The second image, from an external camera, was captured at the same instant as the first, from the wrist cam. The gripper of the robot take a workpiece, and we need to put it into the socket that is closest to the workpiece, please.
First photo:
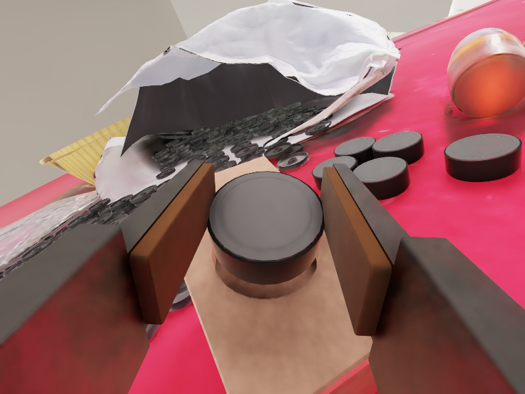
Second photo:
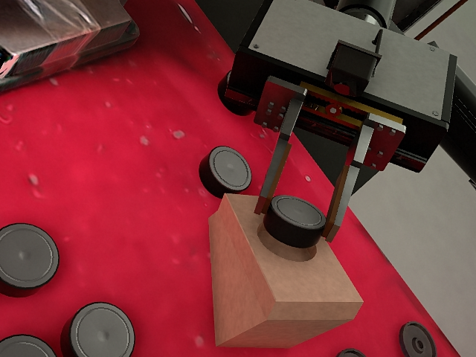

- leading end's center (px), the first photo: (265, 236)
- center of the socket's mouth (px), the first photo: (265, 247)
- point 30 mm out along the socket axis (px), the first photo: (262, 181)
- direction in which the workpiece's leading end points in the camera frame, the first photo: [0.01, 0.67, 0.74]
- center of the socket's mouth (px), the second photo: (286, 239)
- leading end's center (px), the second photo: (290, 230)
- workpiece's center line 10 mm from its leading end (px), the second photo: (296, 216)
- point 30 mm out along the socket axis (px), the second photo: (306, 199)
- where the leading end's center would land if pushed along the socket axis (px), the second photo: (286, 239)
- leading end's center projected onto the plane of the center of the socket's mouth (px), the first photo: (266, 248)

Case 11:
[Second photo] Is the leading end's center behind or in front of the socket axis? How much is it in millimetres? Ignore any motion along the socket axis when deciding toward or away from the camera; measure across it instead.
0 mm

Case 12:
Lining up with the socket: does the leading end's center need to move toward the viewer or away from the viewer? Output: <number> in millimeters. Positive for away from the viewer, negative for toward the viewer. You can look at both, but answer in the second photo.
0

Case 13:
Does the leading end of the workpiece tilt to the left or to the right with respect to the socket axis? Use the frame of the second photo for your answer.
right

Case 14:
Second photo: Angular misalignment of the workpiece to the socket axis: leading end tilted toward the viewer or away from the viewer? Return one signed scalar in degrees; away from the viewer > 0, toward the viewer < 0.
-3.8

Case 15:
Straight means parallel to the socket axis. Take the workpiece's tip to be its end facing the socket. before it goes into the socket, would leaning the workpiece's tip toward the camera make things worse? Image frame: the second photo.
yes

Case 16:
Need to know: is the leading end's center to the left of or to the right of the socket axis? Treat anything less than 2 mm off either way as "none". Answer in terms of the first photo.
none
